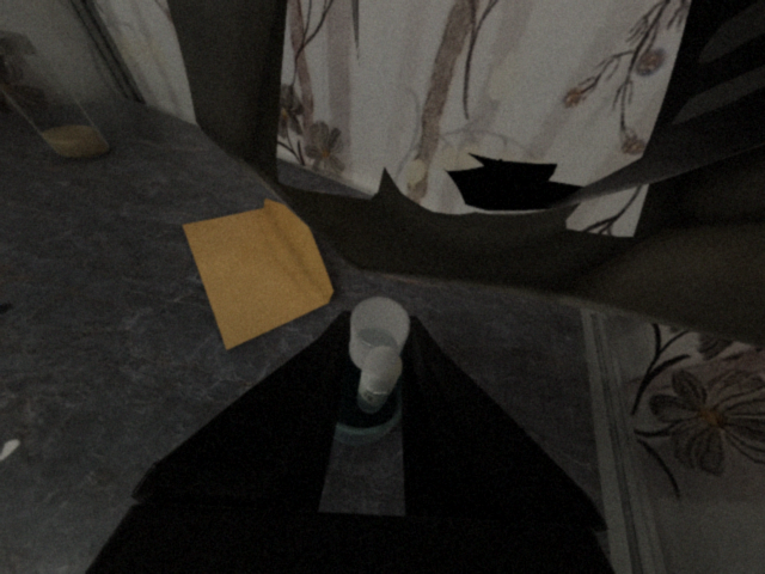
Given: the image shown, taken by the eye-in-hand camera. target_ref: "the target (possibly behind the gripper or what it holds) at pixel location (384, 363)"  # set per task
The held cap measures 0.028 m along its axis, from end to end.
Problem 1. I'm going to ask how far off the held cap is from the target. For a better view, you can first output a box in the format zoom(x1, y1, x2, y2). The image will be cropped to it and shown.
zoom(300, 290, 420, 410)
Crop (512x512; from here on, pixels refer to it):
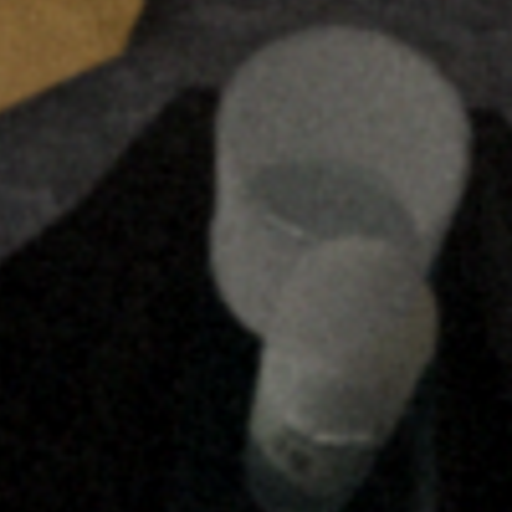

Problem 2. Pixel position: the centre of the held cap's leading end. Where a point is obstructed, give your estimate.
[319, 246]

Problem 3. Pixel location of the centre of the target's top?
[361, 312]

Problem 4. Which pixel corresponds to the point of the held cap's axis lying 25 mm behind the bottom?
[343, 141]

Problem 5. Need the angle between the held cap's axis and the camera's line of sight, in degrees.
24 degrees

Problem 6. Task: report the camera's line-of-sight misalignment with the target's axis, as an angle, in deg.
22 degrees

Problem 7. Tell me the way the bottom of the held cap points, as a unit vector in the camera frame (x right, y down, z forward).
[-0.12, 0.62, 0.77]

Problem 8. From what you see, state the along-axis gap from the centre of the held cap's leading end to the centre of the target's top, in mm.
24.1 mm

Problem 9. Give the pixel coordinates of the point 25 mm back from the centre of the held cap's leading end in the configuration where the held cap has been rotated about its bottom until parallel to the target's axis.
[347, 139]

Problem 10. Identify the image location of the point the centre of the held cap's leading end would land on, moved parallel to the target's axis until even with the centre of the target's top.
[300, 320]

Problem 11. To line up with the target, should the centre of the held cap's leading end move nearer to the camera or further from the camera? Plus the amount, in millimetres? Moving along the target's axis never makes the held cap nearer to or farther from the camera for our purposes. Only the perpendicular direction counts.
Further, 3.9 mm

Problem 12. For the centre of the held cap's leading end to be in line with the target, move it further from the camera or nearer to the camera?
Further

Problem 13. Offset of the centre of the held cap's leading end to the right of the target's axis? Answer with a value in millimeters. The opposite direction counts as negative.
-7.7

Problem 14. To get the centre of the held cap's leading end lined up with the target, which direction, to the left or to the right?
Right

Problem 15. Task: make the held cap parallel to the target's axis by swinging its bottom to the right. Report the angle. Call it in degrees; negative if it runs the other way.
-1

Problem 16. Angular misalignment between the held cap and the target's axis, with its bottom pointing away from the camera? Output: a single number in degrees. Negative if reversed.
1

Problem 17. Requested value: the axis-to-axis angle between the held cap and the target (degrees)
1 degree
